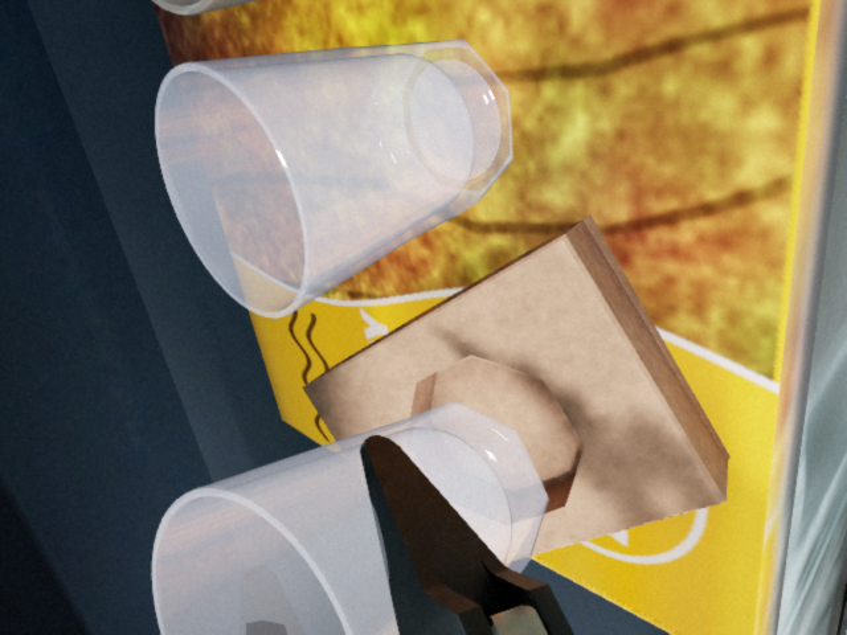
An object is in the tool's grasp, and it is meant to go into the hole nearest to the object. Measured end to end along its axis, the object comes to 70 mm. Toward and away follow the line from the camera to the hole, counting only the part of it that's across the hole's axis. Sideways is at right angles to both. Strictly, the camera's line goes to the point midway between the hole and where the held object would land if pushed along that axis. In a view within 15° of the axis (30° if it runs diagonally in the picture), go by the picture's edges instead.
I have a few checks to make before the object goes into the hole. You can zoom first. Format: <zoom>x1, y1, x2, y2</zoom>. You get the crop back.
<zoom>180, 135, 680, 635</zoom>
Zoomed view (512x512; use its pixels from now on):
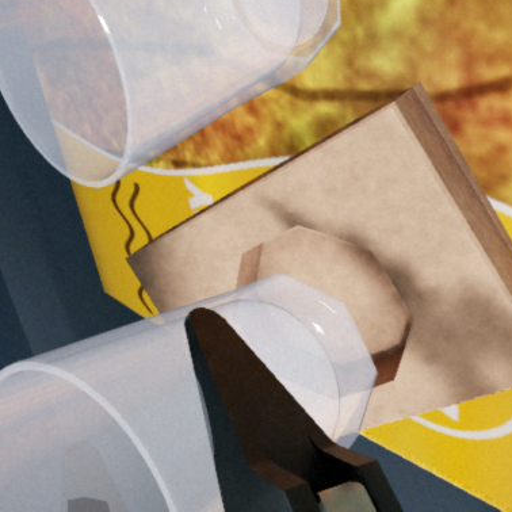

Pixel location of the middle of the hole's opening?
(316, 315)

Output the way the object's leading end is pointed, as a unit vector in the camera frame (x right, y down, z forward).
[0.57, -0.15, 0.80]

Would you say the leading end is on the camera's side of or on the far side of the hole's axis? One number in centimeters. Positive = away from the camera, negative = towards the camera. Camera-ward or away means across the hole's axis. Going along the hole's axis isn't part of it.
0.89

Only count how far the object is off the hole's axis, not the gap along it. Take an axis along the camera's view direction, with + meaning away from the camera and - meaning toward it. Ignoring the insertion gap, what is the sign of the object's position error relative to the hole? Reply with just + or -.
+

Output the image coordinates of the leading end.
(298, 357)

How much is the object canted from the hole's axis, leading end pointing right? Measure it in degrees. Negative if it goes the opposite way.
12

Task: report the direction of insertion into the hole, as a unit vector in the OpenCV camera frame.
[0.43, -0.31, 0.85]

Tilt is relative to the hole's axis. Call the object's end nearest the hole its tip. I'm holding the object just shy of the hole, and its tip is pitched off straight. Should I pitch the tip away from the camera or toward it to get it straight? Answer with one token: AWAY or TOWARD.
TOWARD

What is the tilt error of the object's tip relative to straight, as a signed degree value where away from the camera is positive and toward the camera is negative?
+2°

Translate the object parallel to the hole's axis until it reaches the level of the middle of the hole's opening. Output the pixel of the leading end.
(306, 345)

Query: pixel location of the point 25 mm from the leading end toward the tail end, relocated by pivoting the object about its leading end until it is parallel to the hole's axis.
(254, 421)

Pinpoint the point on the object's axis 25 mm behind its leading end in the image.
(237, 400)

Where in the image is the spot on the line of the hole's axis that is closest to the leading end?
(307, 327)
